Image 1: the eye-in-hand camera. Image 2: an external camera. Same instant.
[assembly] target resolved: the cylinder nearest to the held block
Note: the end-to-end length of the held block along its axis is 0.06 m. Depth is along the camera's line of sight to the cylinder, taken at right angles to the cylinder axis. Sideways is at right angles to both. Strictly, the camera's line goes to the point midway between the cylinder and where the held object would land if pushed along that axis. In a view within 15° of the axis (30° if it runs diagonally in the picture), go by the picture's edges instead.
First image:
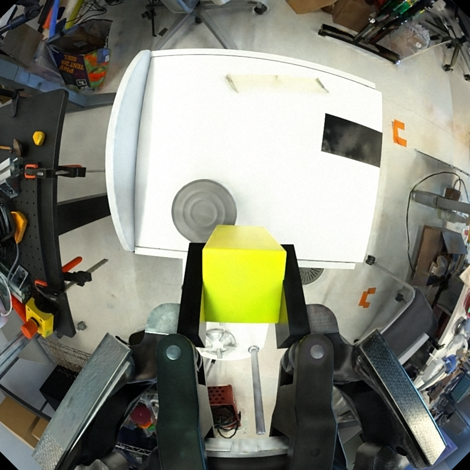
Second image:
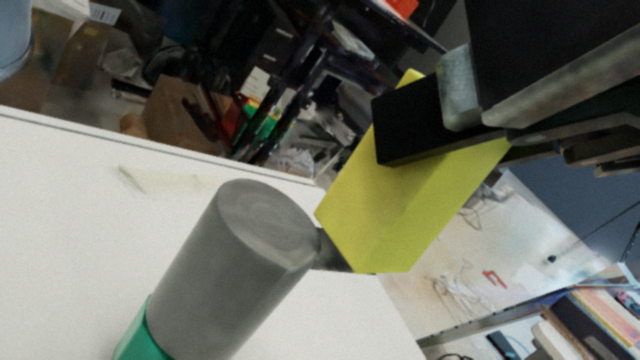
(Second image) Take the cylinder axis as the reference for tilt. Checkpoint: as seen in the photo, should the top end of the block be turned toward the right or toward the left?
right

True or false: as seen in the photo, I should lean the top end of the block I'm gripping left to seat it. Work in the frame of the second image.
False

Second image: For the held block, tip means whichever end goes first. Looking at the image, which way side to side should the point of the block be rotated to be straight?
Left

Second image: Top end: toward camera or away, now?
away

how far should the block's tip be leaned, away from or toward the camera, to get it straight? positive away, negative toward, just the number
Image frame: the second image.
+2°

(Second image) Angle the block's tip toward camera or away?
away

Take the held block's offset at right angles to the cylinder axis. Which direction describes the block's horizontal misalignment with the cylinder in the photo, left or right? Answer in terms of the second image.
Right

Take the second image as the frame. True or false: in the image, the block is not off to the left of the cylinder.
True

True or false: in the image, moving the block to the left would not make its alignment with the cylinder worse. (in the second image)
True
